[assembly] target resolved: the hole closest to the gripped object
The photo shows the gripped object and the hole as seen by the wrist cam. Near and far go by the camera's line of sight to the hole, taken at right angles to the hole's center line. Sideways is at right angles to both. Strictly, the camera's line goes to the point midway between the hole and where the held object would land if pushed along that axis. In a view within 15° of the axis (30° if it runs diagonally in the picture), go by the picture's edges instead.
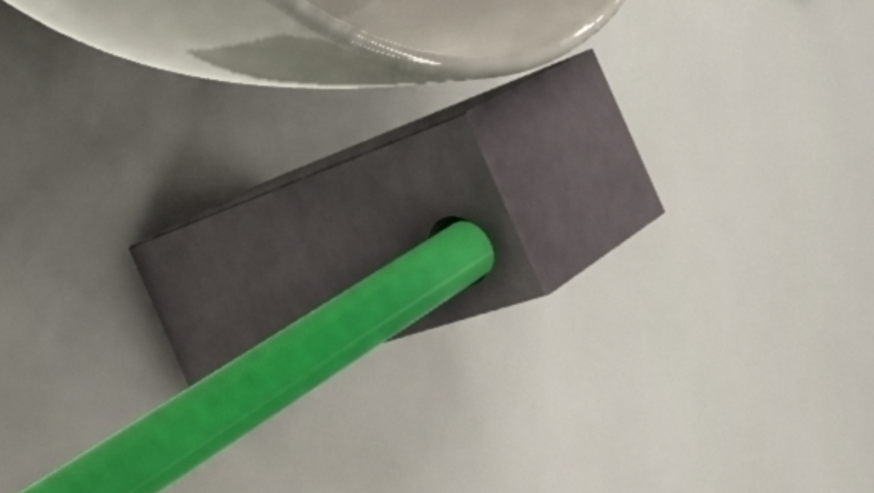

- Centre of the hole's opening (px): (458, 251)
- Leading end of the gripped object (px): (470, 248)
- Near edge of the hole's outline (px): (483, 236)
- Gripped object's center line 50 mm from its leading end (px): (210, 416)
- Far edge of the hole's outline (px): (435, 265)
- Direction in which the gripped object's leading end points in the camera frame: [0.65, -0.31, 0.69]
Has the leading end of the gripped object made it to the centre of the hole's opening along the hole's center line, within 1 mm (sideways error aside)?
Yes
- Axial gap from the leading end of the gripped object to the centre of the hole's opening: 0.6 mm
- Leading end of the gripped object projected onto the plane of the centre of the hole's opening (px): (472, 247)
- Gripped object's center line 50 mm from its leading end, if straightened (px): (231, 396)
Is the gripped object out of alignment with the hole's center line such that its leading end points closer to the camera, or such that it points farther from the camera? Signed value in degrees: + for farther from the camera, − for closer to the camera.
-6
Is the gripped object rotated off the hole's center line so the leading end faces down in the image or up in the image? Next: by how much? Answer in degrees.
Up, 1 degree
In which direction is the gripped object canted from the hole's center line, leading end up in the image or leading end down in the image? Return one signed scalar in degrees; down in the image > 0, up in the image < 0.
-1
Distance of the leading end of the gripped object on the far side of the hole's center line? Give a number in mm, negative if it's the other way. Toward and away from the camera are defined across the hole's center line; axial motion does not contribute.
-2.5
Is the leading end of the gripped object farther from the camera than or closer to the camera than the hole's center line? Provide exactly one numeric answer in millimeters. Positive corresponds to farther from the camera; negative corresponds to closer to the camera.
-2.5
